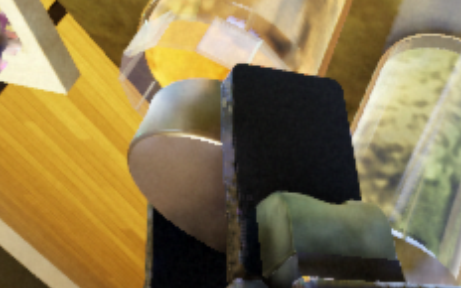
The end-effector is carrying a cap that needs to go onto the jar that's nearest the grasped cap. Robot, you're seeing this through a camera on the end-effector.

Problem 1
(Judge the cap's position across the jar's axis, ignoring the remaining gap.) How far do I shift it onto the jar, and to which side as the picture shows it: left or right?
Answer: 13.5 mm to the left

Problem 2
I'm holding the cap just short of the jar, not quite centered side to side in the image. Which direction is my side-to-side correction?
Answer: Leftward.

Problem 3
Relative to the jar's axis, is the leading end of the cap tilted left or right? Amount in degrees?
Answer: 1° left

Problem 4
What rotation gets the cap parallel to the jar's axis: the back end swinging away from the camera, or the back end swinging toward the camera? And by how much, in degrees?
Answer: 1° away

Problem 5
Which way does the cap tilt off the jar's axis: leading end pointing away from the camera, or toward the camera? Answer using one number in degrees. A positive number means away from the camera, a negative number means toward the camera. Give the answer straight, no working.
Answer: 1

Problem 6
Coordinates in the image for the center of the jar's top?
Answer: (200, 110)

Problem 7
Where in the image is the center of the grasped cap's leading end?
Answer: (249, 154)

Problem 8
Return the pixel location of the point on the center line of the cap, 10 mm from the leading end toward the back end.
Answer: (230, 194)

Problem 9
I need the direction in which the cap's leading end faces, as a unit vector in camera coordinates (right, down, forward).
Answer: [0.40, -0.69, 0.61]

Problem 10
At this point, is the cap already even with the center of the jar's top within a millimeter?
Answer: No

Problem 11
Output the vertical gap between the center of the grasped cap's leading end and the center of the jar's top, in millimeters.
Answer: 3.9

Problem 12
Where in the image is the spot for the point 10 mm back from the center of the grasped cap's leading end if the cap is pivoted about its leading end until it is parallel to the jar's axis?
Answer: (229, 194)

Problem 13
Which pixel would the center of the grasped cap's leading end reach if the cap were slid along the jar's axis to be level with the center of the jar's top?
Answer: (257, 140)
